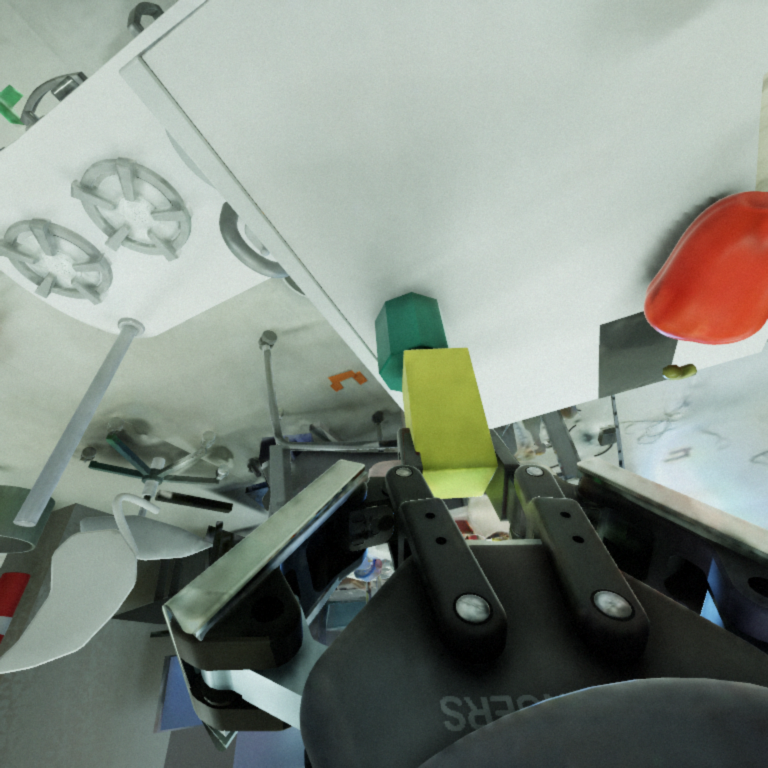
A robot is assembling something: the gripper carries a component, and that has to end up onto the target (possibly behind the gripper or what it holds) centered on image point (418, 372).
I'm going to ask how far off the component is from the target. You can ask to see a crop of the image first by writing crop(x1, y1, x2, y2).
crop(270, 240, 550, 520)
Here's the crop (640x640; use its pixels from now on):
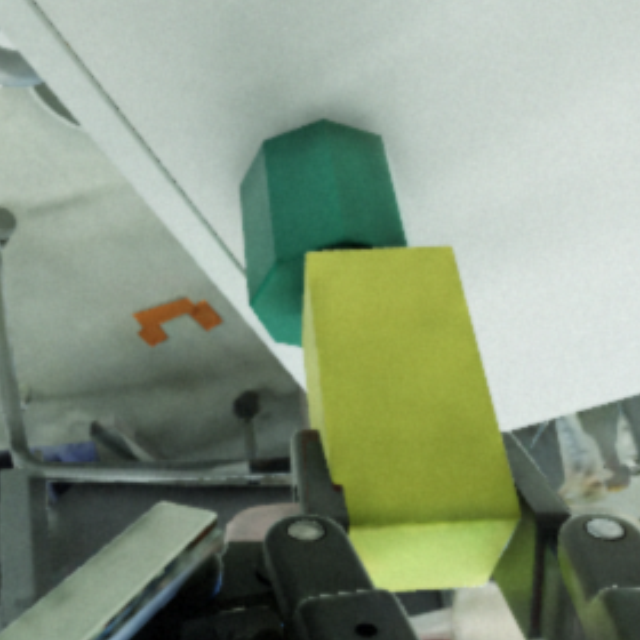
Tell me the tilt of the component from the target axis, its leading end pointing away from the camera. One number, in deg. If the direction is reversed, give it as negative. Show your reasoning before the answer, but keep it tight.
If it were straight, the component would be seen about 51° from end-on
It's seen about 51° from end-on
Its tail end leans 51 - 51 = 0°
Final answer: 0
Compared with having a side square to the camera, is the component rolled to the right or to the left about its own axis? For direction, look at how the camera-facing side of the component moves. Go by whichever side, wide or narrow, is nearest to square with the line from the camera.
right
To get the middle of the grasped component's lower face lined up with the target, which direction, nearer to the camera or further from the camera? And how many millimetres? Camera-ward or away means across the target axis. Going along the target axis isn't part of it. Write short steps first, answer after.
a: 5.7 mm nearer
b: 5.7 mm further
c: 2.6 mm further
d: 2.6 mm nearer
Leading end at [372, 294], target at [338, 302]
Gap along the axis ≈ 4.1 mm
Pushed straight on, it lands at [369, 279]
Its miss has a component of 16.5 px nearer to the camera
Scale that way ≈ 2.87 px/mm
Offset = 16.5 / 2.87 = 5.7 mm
Final answer: b
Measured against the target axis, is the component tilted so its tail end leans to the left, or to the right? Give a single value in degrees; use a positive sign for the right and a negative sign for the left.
-1
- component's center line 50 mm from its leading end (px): [409, 507]
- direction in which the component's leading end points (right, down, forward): [-0.05, -0.79, 0.61]
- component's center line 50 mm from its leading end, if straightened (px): [414, 507]
